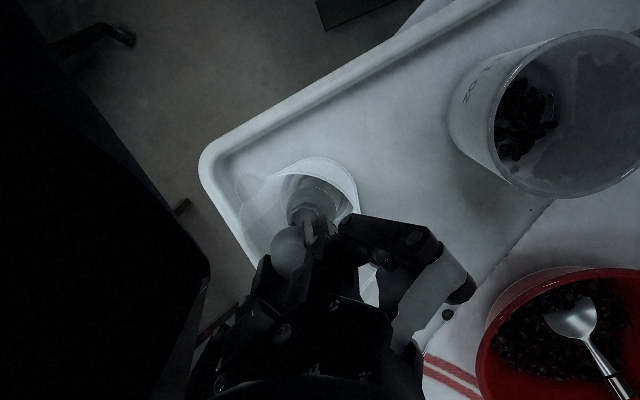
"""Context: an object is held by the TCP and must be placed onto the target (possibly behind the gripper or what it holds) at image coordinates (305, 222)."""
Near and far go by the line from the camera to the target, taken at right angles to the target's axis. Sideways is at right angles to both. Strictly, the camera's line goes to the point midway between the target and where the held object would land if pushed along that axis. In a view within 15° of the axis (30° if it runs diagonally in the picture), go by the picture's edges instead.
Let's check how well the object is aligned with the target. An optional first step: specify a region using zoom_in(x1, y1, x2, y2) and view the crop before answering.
zoom_in(250, 190, 380, 320)
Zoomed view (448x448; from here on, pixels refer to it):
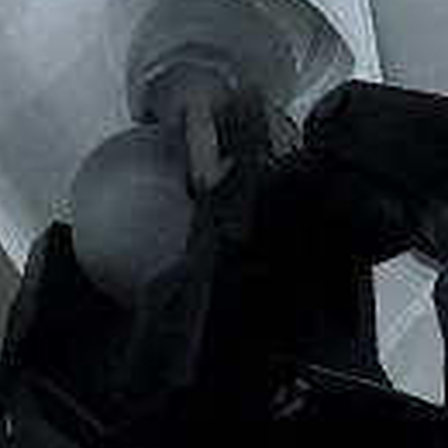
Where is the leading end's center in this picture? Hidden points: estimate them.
(159, 206)
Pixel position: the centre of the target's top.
(191, 112)
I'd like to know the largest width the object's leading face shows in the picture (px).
179
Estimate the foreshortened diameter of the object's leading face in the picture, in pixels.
160
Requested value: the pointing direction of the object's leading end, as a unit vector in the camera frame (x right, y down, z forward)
[-0.06, -0.31, 0.95]
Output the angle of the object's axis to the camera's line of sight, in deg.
27
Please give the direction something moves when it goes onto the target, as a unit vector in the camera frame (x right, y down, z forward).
[0.14, -0.31, 0.94]
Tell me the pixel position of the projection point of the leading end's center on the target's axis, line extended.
(156, 183)
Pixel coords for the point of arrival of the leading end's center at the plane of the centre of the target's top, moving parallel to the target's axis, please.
(194, 132)
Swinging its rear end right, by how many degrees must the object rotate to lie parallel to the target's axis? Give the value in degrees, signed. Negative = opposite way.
-11
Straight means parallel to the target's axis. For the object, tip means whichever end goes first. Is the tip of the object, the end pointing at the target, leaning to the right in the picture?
No
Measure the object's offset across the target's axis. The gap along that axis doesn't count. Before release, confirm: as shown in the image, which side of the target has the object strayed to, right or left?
Right
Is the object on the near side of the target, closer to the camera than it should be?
No
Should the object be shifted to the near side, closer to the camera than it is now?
Yes
